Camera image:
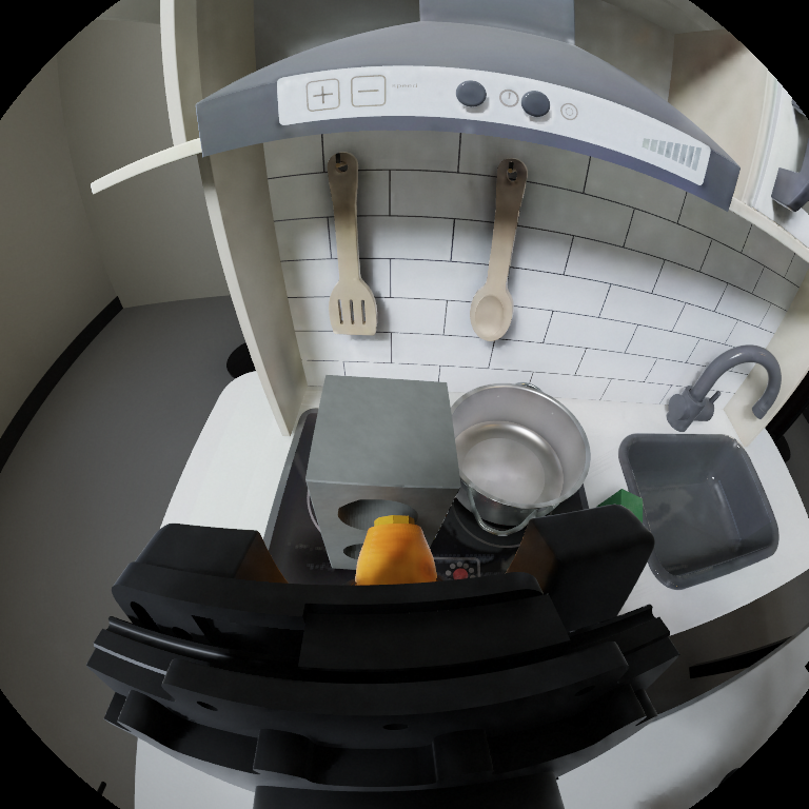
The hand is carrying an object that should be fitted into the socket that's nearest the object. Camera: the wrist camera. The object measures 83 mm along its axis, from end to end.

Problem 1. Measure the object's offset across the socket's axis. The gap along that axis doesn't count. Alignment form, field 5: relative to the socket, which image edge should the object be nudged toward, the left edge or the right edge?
Left edge

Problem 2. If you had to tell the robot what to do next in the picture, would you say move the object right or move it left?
I'd say move it left.

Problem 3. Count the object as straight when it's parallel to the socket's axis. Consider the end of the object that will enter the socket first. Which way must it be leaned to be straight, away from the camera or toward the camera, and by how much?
Away from the camera, 8°

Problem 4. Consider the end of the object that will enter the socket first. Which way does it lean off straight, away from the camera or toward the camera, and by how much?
Toward the camera, 8°
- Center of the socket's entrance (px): (377, 517)
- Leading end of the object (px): (394, 520)
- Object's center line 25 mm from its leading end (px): (395, 572)
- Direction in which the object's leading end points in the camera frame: [-0.04, -0.83, 0.56]
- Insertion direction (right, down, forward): [-0.02, -0.73, 0.68]
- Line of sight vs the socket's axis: 66 deg
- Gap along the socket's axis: 1.7 mm
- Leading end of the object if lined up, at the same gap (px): (377, 520)
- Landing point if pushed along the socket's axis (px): (394, 516)
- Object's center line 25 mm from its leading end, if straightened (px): (394, 570)
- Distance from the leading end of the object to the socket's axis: 8.0 mm
